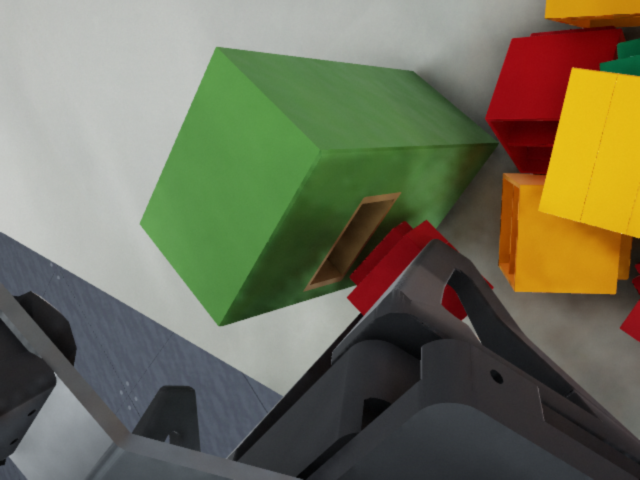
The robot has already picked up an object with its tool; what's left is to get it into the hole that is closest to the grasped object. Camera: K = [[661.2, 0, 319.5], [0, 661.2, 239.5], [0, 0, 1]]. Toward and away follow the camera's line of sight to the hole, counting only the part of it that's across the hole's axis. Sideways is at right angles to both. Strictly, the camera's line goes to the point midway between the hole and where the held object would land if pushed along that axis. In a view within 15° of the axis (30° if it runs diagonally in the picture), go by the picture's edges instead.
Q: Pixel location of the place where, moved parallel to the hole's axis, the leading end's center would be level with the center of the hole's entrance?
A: [370, 242]
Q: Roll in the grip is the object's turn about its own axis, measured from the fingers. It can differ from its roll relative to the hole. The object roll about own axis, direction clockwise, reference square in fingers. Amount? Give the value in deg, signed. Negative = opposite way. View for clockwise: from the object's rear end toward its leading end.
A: -4
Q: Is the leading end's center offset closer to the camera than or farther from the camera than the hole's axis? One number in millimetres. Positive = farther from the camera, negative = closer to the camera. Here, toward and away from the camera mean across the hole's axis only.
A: +10.9
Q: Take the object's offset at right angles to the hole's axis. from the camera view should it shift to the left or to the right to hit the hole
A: to the left
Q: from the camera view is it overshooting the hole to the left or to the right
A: to the right
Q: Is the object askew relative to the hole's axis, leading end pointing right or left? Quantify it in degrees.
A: 0 degrees
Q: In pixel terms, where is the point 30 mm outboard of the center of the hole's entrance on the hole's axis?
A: [419, 314]
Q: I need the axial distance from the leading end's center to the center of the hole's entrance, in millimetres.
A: 2.9 mm
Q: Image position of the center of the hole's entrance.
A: [351, 242]
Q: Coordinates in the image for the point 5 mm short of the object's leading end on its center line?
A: [387, 260]
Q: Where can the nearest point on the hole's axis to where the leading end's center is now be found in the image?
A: [357, 249]
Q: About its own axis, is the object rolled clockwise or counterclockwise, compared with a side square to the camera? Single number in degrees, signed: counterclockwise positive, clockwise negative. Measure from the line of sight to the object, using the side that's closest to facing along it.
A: +33
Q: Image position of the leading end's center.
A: [376, 248]
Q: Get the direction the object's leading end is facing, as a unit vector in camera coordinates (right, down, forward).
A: [-0.68, -0.71, 0.17]
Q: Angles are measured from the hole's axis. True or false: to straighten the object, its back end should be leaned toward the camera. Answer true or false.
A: true
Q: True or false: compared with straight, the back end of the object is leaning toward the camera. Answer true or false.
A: false
